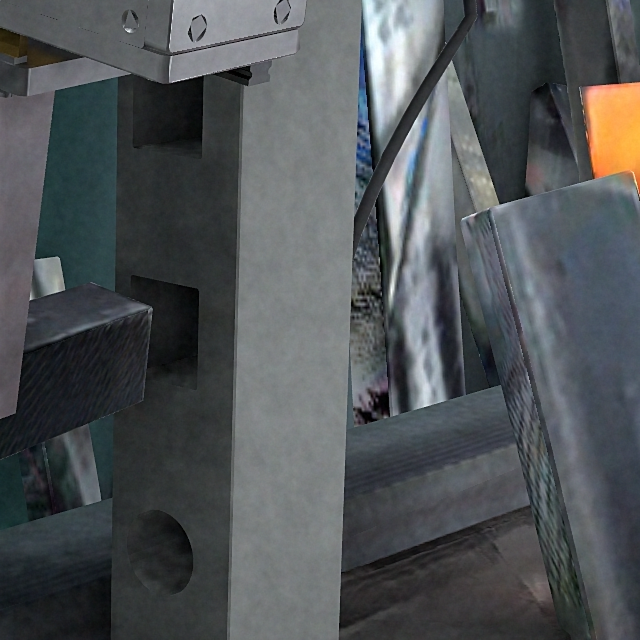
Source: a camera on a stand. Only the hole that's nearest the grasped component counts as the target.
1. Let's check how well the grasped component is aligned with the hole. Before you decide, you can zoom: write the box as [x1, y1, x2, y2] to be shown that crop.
[0, 120, 290, 410]
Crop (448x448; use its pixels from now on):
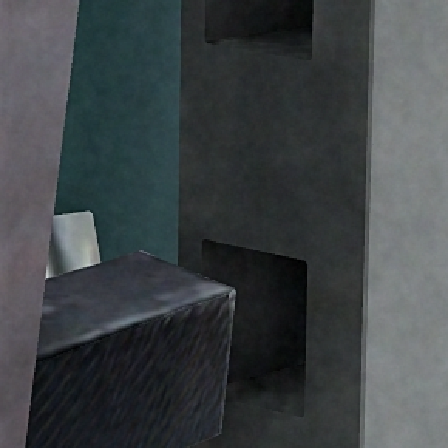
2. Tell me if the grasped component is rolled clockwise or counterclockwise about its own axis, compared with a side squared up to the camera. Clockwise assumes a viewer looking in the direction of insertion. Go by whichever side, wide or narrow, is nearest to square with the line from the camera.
clockwise
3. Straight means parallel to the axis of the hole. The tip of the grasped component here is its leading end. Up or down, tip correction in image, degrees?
Down 4°
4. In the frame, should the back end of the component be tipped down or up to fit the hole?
up
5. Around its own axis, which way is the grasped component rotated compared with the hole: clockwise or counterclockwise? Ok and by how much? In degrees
clockwise, 10 degrees
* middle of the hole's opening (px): (252, 327)
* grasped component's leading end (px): (182, 341)
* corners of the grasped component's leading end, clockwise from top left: (143, 247), (238, 288), (222, 435), (129, 392)
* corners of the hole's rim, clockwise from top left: (201, 238), (307, 261), (304, 418), (199, 392)
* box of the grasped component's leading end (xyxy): [129, 247, 238, 435]
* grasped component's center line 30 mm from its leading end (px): (57, 385)
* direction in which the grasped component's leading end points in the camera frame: [0.61, -0.23, 0.76]
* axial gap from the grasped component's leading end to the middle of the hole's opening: 17.7 mm
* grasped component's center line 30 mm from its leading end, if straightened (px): (56, 373)
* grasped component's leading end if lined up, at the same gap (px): (182, 345)
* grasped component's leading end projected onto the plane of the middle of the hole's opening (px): (252, 323)
